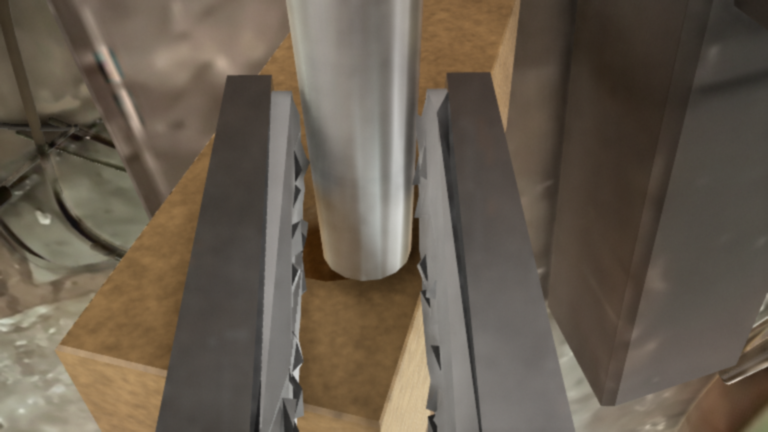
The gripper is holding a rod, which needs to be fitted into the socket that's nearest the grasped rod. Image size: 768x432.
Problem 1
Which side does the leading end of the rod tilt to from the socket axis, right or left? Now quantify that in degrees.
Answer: Left, 0.6 degrees

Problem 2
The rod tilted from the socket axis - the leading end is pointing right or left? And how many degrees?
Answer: Left, 0.6 degrees

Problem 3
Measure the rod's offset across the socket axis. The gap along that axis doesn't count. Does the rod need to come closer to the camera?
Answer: No.

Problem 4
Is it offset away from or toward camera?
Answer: Toward
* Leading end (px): (367, 255)
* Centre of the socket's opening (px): (333, 238)
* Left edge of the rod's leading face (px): (323, 259)
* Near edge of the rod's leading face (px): (370, 288)
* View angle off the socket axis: 45.0 degrees
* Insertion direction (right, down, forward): [0.03, 0.72, 0.69]
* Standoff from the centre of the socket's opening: 2.1 mm
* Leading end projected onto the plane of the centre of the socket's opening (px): (368, 266)
